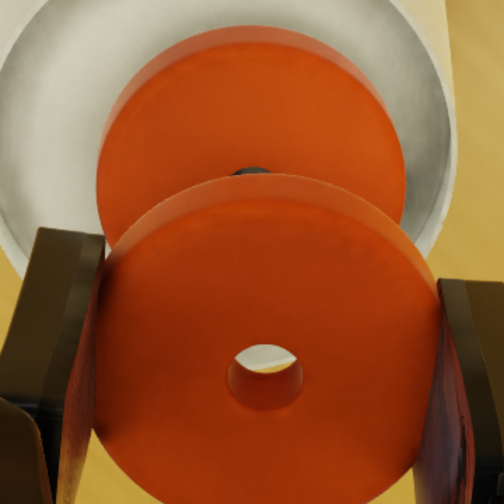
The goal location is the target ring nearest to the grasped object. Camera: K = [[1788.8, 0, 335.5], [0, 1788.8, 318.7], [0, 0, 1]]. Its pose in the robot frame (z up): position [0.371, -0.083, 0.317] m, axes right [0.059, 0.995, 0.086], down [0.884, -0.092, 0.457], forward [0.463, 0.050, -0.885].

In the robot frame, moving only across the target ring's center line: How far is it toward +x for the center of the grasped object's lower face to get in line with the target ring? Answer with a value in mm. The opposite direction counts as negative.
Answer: -1.9
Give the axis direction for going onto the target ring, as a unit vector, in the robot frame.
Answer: [0.00, 0.00, -1.00]
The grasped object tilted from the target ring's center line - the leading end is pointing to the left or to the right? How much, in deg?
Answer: right, 3°
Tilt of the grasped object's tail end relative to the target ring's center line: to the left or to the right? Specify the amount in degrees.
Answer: left, 3°
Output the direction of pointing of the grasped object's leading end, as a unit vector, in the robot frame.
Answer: [0.02, 0.06, -1.00]
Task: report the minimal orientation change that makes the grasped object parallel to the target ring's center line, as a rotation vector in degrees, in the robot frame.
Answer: [-3, 1, 0]
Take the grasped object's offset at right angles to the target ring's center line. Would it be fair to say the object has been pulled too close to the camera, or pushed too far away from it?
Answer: pushed
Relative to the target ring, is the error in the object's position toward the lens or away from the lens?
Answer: Away from the lens
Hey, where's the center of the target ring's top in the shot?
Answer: (252, 197)
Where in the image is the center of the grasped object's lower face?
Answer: (266, 334)
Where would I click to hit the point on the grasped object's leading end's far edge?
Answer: (283, 486)
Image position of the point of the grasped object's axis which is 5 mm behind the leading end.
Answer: (265, 356)
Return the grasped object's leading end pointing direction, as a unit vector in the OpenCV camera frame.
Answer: [-0.03, -0.45, 0.89]
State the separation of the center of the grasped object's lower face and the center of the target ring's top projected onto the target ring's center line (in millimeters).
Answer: 31.7 mm
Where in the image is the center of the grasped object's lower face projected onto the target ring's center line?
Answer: (266, 318)
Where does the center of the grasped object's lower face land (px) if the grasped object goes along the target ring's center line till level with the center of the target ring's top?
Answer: (252, 211)
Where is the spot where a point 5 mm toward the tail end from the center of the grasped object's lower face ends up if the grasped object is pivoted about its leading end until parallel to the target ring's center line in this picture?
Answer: (268, 357)
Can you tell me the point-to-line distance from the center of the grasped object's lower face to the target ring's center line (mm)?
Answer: 1.9 mm
